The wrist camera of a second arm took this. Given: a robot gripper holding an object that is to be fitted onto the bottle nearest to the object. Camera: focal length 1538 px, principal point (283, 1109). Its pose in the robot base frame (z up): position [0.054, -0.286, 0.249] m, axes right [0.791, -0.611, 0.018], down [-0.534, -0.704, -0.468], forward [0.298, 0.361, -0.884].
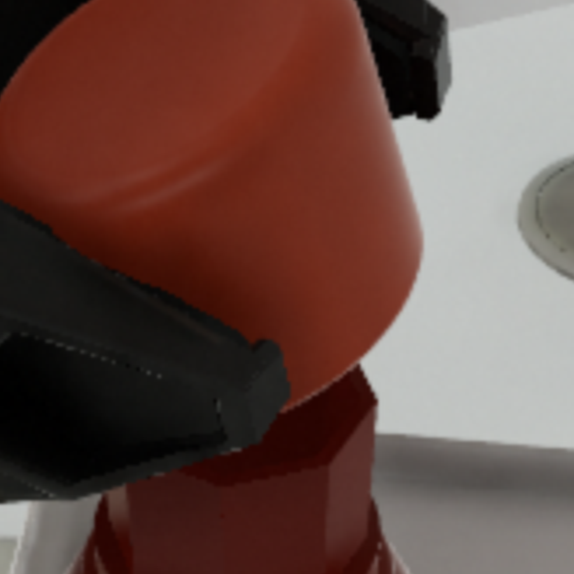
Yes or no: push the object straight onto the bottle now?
No. Swing the object's back end 20.9° right, pivoting on its lower end. Move the object 1.2 mm left and 1.4 mm toward the camera. Then slide it straight on.
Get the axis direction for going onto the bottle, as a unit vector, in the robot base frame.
[0.00, 0.00, -1.00]
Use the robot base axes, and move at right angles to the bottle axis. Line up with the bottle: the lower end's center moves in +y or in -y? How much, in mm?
0.4 mm -y
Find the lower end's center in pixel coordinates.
(251, 299)
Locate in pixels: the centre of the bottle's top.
(238, 390)
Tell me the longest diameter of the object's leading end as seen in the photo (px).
368
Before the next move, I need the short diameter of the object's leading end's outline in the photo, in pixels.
219
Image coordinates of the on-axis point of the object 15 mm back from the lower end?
(180, 131)
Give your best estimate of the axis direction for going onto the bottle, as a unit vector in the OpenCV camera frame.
[-0.02, 0.47, 0.88]
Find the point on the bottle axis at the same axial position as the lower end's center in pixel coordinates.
(237, 309)
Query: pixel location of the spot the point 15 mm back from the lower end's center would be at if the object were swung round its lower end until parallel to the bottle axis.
(250, 115)
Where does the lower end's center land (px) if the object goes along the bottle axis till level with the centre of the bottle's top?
(251, 380)
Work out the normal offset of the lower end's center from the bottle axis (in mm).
1.8
